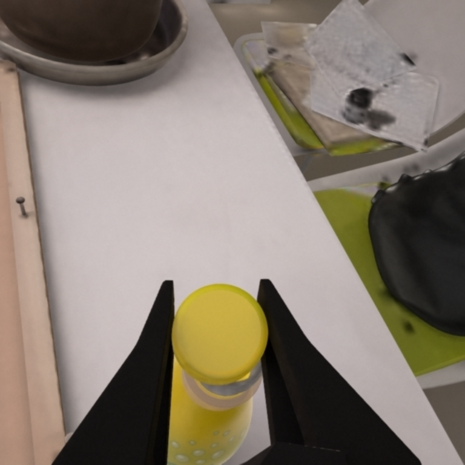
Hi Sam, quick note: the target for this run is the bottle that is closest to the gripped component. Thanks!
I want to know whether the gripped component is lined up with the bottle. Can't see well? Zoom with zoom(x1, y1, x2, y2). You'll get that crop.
zoom(110, 220, 300, 410)
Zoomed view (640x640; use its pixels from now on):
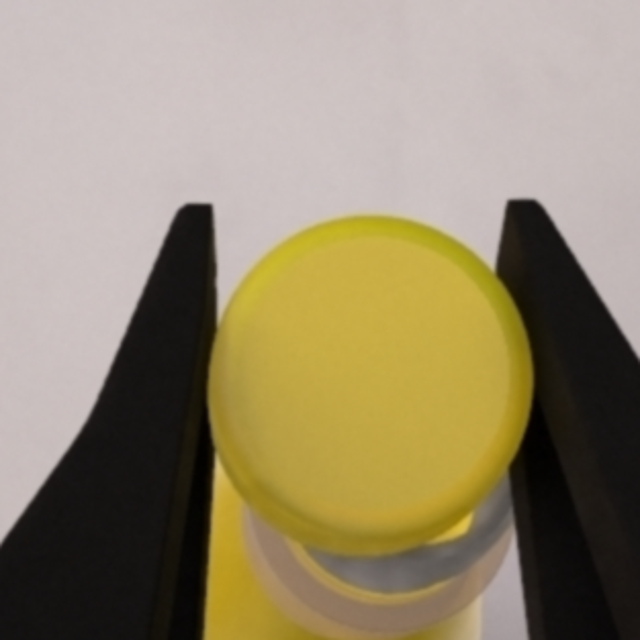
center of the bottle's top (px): (415, 443)
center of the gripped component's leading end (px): (362, 395)
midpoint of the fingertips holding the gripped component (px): (359, 236)
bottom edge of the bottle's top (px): (415, 564)
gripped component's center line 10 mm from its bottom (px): (368, 381)
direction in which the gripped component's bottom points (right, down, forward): [-0.09, 0.35, 0.93]
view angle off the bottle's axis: 23°

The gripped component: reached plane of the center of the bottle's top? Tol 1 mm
no
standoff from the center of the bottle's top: 1.19 cm
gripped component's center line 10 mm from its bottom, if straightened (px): (384, 358)
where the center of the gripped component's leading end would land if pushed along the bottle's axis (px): (339, 434)

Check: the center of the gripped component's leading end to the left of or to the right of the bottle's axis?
left

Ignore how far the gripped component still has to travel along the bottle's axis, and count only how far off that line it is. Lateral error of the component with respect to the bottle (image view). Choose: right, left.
Left

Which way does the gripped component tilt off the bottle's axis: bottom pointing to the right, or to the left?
right

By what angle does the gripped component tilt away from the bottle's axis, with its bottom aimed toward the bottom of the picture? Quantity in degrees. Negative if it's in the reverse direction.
-14
